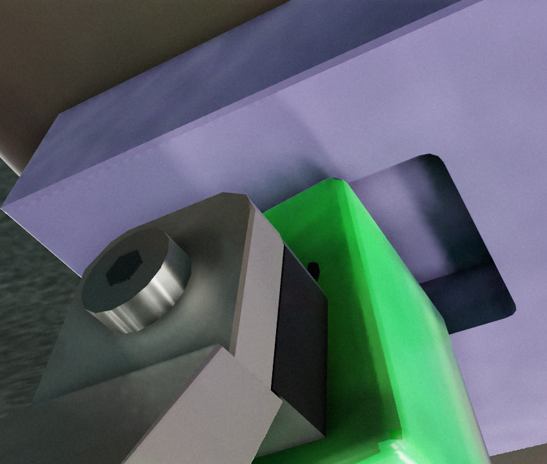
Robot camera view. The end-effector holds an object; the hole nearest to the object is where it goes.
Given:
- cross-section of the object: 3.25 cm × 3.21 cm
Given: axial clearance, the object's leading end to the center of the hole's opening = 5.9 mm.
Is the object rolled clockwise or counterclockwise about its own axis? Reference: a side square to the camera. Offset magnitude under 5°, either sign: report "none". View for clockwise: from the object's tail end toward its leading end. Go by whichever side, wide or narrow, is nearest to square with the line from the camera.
counterclockwise

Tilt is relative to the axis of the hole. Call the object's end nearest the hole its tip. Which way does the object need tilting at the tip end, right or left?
Right

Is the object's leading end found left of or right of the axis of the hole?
left

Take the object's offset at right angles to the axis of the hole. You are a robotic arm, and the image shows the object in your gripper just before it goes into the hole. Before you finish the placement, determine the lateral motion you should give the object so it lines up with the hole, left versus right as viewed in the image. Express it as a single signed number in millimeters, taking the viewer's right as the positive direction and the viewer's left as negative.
+10 mm

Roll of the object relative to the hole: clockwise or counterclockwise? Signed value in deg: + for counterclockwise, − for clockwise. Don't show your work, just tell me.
1

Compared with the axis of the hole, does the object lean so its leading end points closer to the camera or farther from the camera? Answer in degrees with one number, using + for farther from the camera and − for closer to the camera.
3

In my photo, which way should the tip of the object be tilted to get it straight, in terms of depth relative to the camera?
Toward the camera
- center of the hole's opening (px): (370, 278)
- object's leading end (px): (292, 305)
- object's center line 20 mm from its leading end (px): (307, 439)
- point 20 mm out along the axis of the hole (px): (369, 403)
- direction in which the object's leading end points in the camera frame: [-0.18, -0.65, 0.74]
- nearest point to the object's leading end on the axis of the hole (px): (370, 311)
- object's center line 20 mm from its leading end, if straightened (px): (275, 445)
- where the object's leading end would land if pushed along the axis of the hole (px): (295, 272)
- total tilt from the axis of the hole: 10°
